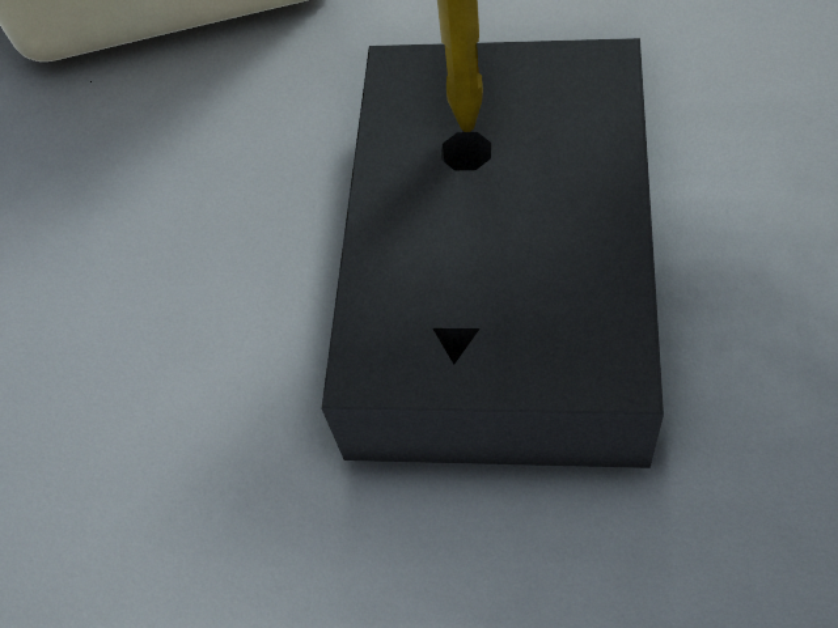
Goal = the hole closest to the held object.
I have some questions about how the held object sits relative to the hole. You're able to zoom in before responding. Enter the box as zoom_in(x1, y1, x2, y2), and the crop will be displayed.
zoom_in(390, 10, 590, 210)
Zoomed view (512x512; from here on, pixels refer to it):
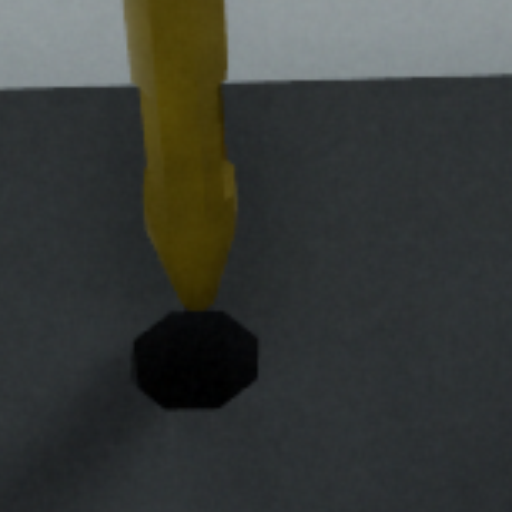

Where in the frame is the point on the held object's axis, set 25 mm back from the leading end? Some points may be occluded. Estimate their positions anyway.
(180, 76)

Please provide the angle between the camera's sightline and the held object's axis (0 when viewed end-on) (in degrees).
41 deg

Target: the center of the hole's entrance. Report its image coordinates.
(194, 359)

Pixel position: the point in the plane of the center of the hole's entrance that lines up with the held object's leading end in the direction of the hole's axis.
(199, 315)

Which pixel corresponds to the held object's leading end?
(198, 300)

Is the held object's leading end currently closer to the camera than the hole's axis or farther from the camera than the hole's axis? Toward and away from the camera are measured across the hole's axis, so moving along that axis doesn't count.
farther

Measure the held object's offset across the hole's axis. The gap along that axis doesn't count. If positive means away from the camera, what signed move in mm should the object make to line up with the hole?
-4.6 mm
